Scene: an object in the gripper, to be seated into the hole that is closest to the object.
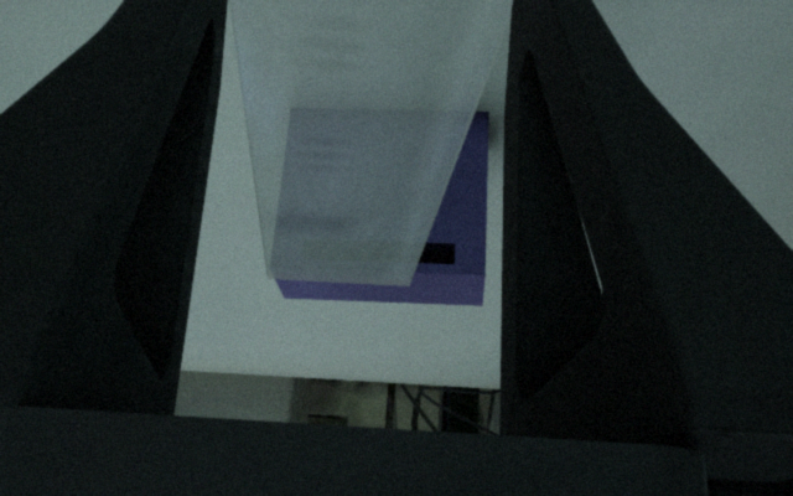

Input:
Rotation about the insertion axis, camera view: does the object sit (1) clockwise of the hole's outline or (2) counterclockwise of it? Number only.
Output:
2
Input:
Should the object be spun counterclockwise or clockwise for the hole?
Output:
Clockwise
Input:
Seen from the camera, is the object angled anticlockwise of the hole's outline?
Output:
Yes
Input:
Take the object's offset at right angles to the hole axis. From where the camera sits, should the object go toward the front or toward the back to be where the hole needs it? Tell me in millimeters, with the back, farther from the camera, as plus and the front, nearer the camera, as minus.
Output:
+8.7 mm
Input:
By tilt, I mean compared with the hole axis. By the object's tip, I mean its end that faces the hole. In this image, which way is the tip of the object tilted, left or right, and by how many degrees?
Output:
Left, 8 degrees
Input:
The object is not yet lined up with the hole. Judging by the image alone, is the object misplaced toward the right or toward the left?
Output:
Toward the left
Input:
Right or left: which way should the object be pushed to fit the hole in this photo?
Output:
It should be pushed to the right.
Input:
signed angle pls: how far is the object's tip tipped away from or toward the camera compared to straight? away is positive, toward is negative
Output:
+7°
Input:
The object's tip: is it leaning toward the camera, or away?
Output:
away
